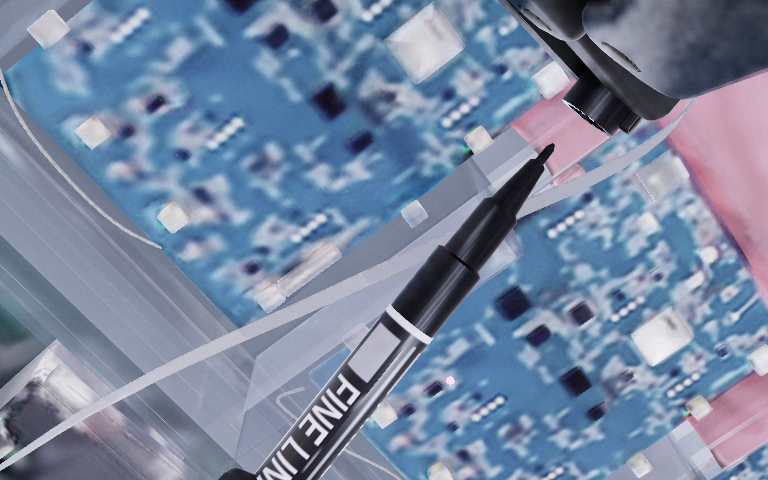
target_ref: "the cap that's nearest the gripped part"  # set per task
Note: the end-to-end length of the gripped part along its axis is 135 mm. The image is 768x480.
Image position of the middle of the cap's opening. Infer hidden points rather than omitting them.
(587, 118)

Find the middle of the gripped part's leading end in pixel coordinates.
(553, 144)

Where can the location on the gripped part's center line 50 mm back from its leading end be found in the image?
(376, 364)

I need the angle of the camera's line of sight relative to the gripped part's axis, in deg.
79°

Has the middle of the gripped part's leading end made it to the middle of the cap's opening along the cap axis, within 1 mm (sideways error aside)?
no

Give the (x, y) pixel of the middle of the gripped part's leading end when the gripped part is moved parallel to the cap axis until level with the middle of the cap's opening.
(579, 112)

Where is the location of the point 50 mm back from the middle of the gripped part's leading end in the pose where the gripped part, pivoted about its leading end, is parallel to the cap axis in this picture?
(381, 354)

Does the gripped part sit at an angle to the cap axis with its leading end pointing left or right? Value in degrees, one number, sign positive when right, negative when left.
-1

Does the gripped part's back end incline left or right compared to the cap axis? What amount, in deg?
right, 1°

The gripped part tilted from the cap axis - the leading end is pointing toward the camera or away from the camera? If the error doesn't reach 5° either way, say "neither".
away
